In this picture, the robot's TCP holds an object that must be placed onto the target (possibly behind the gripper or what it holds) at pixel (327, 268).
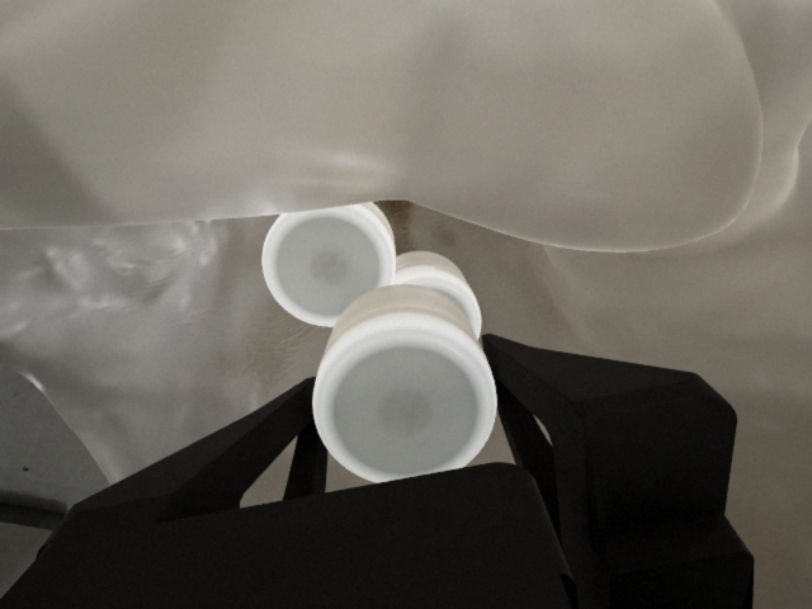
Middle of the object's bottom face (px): (402, 356)
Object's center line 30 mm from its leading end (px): (404, 396)
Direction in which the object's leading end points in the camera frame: [-0.03, -0.29, 0.96]
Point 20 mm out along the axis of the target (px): (320, 285)
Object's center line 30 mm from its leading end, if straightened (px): (406, 403)
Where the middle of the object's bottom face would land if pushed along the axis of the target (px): (400, 328)

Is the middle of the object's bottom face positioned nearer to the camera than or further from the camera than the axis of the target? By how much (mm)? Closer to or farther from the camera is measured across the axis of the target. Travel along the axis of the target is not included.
Further, 21.4 mm

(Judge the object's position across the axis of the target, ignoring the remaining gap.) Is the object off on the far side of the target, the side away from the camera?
Yes

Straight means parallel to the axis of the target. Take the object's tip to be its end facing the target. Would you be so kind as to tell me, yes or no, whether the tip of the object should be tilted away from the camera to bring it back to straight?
No

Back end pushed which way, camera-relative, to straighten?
Away from the camera.

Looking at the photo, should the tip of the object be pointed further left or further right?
It should be pointed further left.

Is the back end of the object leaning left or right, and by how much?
Left, 2°
